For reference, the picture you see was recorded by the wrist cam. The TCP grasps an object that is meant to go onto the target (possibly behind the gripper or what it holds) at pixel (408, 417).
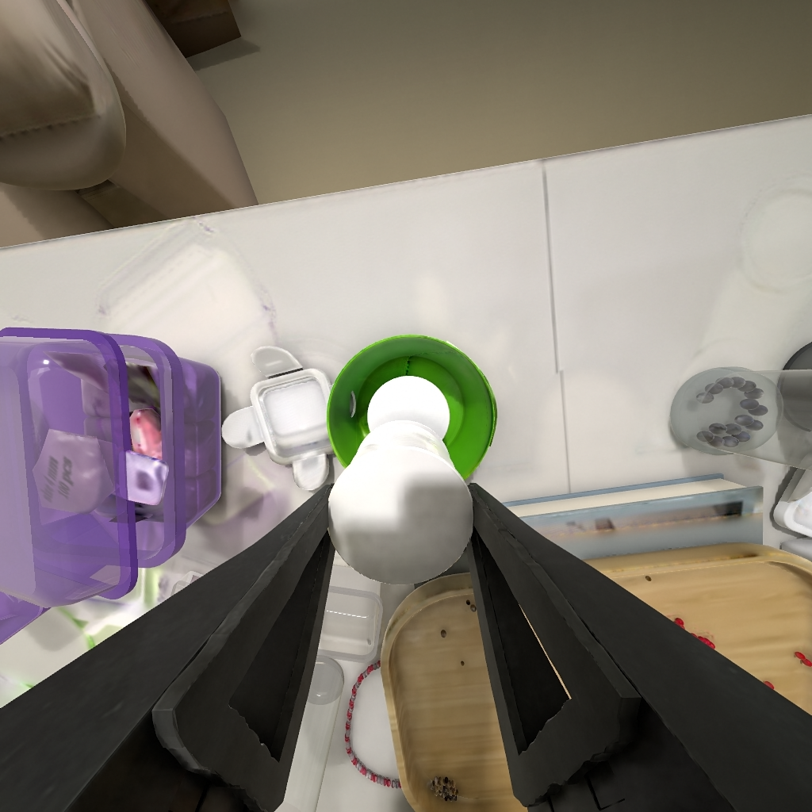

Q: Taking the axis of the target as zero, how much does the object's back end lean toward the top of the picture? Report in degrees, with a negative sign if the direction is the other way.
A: -1
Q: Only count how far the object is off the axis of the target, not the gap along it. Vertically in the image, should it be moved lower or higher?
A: Higher
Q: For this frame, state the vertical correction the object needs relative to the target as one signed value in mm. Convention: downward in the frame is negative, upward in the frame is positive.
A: +22.1 mm
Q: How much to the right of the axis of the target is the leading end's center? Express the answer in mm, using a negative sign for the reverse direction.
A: -2.7
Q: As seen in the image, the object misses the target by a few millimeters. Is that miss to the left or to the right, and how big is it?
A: To the left, 2.7 mm
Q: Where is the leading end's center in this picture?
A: (402, 466)
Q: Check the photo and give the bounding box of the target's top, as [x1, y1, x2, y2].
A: [367, 375, 450, 457]
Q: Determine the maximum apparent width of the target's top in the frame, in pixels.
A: 83
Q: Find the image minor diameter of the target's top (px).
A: 81
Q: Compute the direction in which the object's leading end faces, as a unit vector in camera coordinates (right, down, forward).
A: [0.00, -0.13, 0.99]
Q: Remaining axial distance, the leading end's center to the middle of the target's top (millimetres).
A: Unclear when looking along the axis: probably 9 to 25 mm. A look from the side would settle it.
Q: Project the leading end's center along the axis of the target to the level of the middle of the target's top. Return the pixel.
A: (403, 454)
